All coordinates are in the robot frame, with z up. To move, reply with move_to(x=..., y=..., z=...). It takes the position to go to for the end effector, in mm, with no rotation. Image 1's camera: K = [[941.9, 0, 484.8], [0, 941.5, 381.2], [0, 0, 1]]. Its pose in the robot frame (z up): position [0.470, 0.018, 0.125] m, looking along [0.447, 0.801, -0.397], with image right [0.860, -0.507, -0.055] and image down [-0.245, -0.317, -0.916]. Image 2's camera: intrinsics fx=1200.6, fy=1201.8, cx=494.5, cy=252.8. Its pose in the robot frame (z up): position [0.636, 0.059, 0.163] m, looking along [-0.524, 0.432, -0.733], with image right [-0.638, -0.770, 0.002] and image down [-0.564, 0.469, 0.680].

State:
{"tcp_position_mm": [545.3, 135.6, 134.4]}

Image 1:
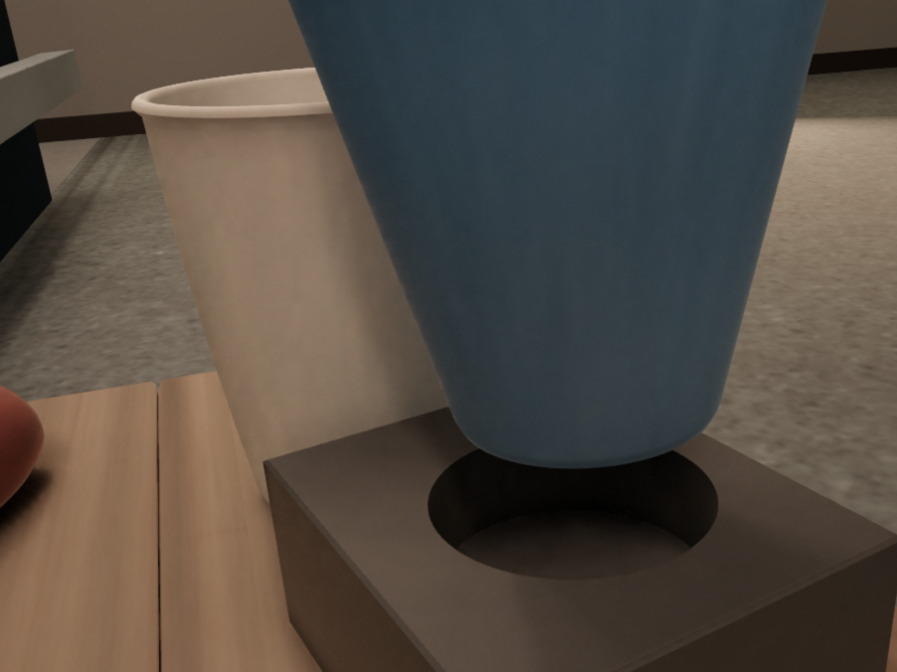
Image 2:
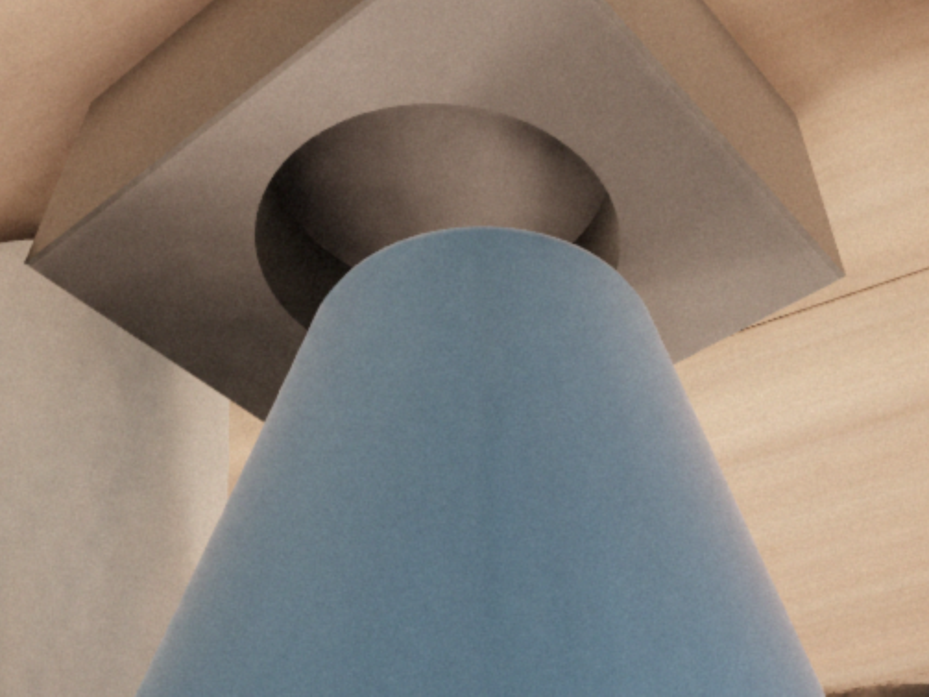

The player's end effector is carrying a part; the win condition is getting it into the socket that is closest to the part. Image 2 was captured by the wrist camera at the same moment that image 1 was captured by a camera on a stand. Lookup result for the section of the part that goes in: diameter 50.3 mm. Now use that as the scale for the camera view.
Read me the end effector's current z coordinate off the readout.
134.4
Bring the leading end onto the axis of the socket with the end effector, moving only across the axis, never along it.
move_to(x=546.9, y=142.6, z=134.4)
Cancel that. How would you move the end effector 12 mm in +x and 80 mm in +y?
move_to(x=557.3, y=215.6, z=134.4)
